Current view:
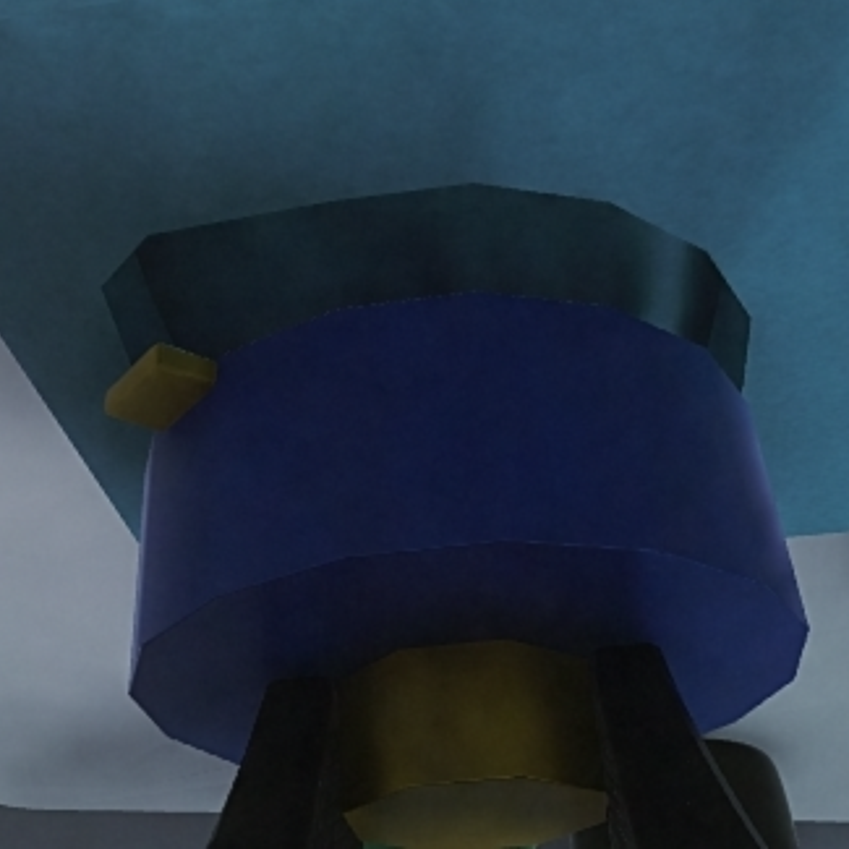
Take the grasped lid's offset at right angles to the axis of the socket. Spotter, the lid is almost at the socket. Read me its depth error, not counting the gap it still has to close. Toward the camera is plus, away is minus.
-5.1 mm
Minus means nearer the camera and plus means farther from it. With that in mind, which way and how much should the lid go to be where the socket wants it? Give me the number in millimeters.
-5.1 mm
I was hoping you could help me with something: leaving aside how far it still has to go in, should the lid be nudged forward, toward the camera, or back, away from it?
forward
